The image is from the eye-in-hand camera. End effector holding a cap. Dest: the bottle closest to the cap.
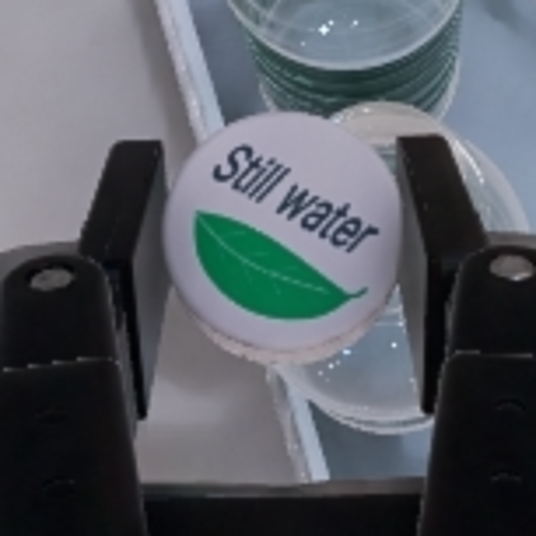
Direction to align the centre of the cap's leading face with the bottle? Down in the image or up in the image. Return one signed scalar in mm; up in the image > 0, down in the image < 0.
+10.9

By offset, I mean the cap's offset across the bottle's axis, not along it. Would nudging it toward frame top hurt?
No

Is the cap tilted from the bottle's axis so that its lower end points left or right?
Left

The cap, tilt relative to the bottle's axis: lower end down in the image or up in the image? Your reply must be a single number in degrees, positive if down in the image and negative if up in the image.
-1

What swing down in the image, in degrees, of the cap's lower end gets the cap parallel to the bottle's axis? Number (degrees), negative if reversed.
+1
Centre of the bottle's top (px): (380, 181)
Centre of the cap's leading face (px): (285, 248)
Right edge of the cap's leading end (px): (401, 246)
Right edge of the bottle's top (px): (467, 178)
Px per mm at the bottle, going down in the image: 6.6

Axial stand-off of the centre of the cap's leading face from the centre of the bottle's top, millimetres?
Can't tell exactly when looking along the axis: about 2 to 20 mm. A look from the side would settle it.
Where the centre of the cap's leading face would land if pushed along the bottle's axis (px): (289, 257)
